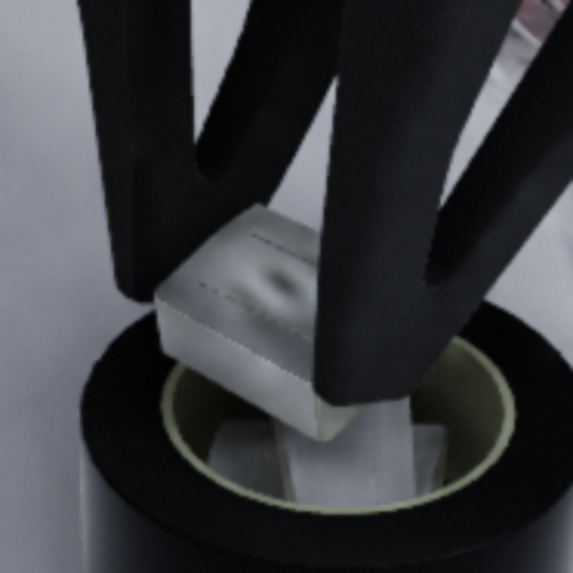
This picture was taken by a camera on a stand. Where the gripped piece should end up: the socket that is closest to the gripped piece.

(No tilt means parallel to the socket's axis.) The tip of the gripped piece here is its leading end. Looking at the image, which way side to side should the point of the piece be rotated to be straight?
Left
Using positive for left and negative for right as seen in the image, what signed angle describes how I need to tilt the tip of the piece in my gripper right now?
6°
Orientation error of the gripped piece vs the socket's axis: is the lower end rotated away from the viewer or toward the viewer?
away
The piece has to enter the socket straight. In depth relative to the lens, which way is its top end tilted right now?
Toward the lens
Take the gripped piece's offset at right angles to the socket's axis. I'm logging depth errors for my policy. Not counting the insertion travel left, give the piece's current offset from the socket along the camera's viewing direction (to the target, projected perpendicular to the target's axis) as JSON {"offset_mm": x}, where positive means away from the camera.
{"offset_mm": 5}
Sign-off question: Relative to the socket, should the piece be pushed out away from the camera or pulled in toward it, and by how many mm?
In toward the camera, 5 mm
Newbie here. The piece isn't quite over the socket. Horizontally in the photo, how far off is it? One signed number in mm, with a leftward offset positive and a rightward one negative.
+6 mm
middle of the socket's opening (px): [340, 401]
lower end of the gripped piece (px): [289, 346]
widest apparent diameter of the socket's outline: 332 px
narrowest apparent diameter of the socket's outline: 195 px
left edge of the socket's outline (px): [171, 396]
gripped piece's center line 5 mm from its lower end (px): [286, 312]
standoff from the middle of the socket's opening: 4 mm
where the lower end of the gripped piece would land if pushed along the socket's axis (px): [289, 374]
